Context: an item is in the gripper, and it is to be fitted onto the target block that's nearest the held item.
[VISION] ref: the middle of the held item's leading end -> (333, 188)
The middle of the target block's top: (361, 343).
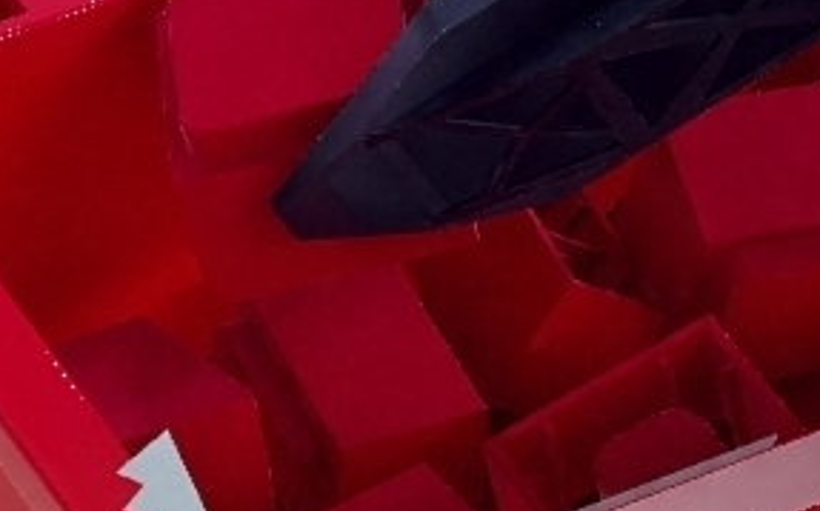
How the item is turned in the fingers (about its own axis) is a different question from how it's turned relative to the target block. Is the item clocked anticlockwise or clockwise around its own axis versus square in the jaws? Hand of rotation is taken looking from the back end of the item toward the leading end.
Clockwise

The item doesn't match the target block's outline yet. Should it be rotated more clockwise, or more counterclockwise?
It should be rotated more counterclockwise.

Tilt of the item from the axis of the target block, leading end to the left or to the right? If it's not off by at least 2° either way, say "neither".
Right

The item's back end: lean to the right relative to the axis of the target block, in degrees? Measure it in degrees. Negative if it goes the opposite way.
-14

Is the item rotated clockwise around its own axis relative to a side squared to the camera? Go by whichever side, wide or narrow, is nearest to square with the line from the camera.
Yes

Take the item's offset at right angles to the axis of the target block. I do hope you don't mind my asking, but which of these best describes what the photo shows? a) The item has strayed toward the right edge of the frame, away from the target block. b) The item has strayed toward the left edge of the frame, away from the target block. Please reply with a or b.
b

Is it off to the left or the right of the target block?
left

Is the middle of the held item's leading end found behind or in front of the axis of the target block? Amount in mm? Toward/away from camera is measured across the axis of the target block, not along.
In front, 1 mm

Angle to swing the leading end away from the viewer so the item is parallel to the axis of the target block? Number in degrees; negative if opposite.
1

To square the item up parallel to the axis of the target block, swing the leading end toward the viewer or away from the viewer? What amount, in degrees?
Away, 1°

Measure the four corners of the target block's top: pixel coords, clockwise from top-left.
(235, 279), (384, 238), (490, 409), (338, 452)

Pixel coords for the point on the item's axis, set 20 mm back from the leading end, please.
(292, 58)

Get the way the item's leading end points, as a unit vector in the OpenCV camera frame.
[0.24, 0.74, 0.63]

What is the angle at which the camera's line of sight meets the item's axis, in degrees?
50°

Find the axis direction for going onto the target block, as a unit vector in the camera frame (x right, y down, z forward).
[-0.01, 0.75, 0.67]

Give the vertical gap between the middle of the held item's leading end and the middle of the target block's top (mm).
25 mm

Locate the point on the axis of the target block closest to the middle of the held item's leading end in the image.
(365, 186)

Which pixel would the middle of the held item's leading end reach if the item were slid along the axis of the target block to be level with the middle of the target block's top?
(330, 346)

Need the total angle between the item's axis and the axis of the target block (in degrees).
14°
